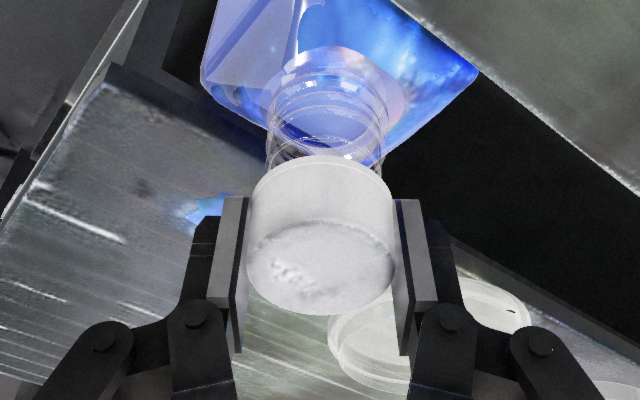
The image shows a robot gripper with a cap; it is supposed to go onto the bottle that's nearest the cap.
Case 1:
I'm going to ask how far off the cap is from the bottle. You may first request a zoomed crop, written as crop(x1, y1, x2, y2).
crop(250, 90, 460, 300)
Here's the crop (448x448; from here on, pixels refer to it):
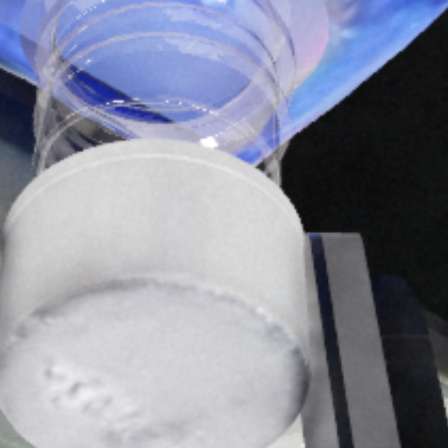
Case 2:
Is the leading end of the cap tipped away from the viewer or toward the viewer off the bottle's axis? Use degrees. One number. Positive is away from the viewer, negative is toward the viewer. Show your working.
Leading end at (153, 254)
20 mm back along its center line: (150, 368)
If it were straight, that would be at (146, 378)
The difference has a component of 9.6 px toward the viewer
At about 4.59 px/mm, that's 9.6 / 4.59 = 2.1 mm
Its back end leans asin(2.1 / 20) = 6° that way, so its leading end points away from the viewer
Answer: +6
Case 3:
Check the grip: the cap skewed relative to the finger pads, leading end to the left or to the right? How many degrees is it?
right, 1°
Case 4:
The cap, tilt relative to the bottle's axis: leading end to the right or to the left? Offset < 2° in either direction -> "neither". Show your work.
Leading end at (153, 254)
20 mm back along its center line: (150, 368)
If it were straight, that would be at (146, 378)
The difference has a component of 3.1 px to the right
At about 8.08 px/mm, that's 3.1 / 8.08 = 0.4 mm
Its back end leans asin(0.4 / 20) = 1° that way, so its leading end points to the left
Answer: neither
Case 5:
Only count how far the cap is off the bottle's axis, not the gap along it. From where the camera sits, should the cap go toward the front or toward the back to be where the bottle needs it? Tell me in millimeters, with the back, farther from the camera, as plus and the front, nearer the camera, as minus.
-3.8 mm
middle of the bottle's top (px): (155, 187)
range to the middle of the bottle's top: 18.1 cm
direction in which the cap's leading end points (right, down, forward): [0.02, -0.69, 0.72]
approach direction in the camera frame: [0.04, -0.76, 0.65]
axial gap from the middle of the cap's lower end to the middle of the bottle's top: 8.8 mm
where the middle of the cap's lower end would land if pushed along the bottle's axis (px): (155, 205)
